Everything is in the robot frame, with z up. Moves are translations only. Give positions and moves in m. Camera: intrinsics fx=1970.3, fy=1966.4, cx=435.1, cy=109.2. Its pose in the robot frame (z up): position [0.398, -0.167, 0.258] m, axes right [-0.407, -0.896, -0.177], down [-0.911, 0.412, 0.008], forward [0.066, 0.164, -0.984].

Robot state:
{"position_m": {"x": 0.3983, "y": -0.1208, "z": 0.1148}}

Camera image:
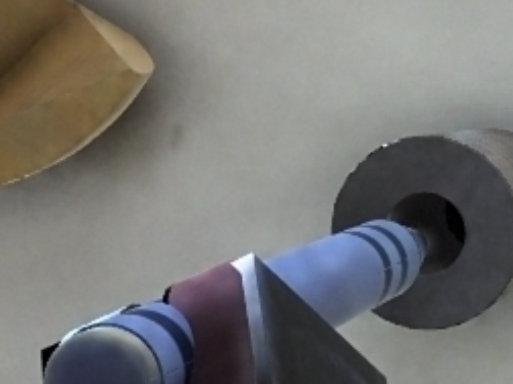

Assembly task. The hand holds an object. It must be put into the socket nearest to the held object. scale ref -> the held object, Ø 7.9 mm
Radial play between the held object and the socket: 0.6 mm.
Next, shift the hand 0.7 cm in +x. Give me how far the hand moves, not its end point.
{"x": 0.0070, "y": 0.0000, "z": 0.0000}
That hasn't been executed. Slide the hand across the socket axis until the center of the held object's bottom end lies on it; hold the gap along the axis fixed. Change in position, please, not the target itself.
{"x": 0.0007, "y": -0.0003, "z": 0.0000}
